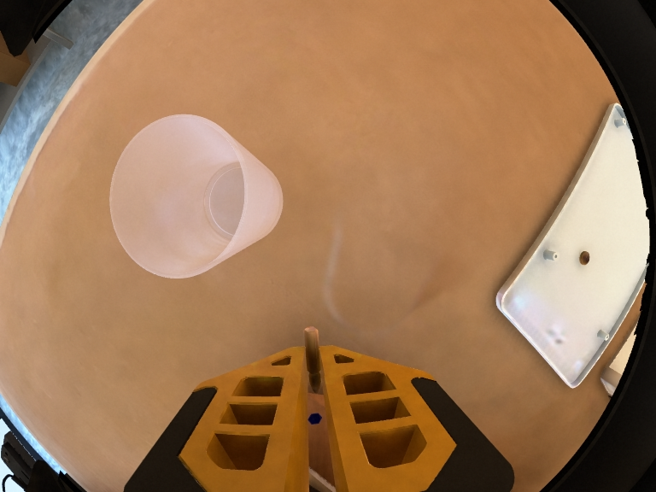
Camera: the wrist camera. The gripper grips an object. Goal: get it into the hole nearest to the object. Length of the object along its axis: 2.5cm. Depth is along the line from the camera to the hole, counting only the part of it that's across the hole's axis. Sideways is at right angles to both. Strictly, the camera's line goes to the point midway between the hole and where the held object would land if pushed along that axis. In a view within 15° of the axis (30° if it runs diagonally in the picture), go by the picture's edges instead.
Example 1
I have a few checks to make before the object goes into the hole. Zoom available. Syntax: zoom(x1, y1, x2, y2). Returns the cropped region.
zoom(220, 300, 360, 440)
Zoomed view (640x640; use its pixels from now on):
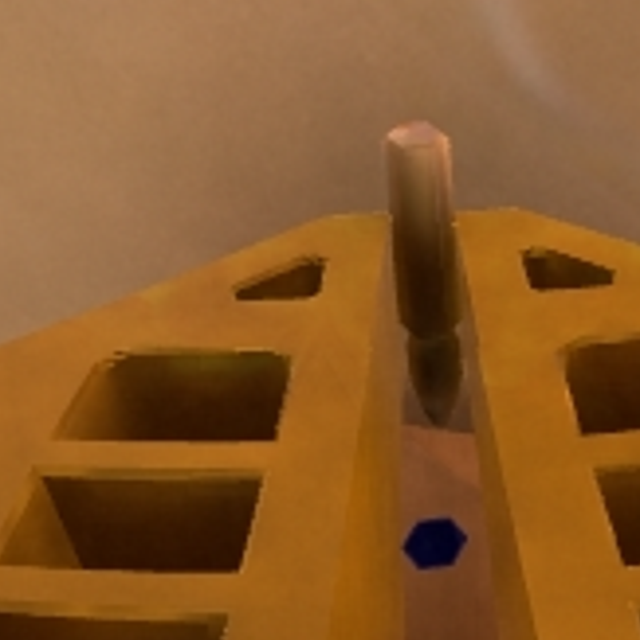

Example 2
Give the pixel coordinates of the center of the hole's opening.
(434, 543)

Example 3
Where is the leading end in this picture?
(440, 419)

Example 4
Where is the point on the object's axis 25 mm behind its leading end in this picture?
(413, 135)

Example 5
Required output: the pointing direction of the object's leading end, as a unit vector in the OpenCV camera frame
[0.05, 0.97, 0.24]

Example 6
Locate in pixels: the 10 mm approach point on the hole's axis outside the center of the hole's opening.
(405, 486)

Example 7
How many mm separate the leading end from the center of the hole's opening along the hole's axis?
20.7 mm

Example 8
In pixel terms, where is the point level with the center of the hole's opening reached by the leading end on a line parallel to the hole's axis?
(497, 546)

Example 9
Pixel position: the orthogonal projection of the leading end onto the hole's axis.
(370, 416)

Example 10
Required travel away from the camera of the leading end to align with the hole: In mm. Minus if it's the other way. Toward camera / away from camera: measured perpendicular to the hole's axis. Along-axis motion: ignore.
2.9

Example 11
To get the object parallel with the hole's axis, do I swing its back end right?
No

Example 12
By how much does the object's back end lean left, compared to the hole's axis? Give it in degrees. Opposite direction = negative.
-13

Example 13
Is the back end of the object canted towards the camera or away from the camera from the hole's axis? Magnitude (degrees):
Away, 11°

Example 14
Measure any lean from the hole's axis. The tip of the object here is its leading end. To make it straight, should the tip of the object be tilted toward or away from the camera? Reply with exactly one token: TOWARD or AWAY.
AWAY

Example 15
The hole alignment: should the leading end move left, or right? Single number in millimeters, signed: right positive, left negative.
-4.7

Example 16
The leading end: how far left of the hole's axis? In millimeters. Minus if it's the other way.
-4.7
